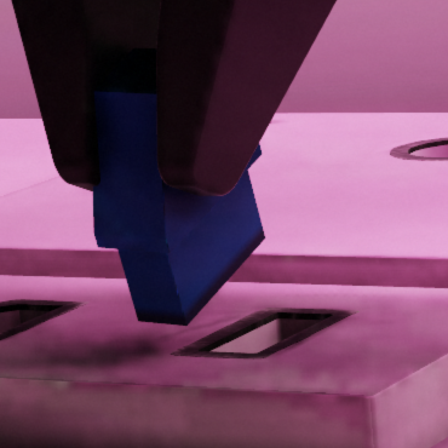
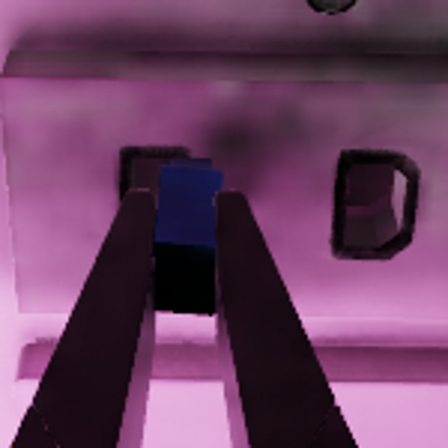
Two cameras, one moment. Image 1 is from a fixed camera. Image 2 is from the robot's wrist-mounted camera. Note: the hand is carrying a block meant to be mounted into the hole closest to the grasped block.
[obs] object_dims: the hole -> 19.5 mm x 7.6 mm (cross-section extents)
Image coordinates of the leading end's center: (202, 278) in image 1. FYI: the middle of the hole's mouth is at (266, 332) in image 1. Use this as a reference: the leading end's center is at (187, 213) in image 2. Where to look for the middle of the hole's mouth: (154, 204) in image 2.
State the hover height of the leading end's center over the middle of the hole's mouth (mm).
6.8 mm

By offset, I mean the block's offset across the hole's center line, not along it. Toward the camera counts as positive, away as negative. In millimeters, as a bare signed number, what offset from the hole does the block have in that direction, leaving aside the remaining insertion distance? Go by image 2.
3.9

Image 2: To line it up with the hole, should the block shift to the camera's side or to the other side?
the other side

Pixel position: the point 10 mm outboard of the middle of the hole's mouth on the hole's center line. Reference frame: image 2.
(152, 244)

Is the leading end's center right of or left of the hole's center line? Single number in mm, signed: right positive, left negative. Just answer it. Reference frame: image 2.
5.5

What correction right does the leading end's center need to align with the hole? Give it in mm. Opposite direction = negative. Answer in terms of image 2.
-5.5

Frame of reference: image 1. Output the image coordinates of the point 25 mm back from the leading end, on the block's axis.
(149, 82)

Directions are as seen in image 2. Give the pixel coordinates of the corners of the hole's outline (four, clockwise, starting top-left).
(131, 156), (177, 157), (176, 249), (132, 249)

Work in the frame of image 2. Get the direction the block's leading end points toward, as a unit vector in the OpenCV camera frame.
[0.02, -0.10, 0.99]

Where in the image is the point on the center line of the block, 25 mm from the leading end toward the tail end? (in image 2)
(184, 274)

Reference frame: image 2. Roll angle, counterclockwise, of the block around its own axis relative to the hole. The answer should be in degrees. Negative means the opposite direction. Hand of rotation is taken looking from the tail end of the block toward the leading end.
-4

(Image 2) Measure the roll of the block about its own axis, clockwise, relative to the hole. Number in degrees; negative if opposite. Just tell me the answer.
4

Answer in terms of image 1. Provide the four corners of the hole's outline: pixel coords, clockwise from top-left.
(195, 351), (276, 312), (335, 314), (256, 353)

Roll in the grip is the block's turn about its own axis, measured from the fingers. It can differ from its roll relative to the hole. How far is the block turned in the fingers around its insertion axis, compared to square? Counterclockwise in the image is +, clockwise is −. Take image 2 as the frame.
-5°

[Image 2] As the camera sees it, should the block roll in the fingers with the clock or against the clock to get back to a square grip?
against the clock

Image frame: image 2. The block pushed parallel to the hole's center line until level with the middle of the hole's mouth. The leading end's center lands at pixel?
(187, 186)

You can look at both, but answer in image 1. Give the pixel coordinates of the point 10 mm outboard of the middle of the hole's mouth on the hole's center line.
(260, 245)

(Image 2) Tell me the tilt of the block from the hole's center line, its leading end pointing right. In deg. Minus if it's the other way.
1

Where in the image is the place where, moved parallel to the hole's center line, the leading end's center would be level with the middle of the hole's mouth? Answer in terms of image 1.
(207, 338)

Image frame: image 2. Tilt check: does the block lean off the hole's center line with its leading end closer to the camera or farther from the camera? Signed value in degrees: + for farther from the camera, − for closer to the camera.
20

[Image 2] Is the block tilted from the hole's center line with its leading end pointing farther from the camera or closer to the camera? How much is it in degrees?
farther, 20 degrees

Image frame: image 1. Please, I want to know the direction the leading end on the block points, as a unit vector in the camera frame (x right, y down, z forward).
[0.25, 0.85, 0.47]

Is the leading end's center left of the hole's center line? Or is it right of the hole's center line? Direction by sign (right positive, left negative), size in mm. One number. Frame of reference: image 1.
-6.7
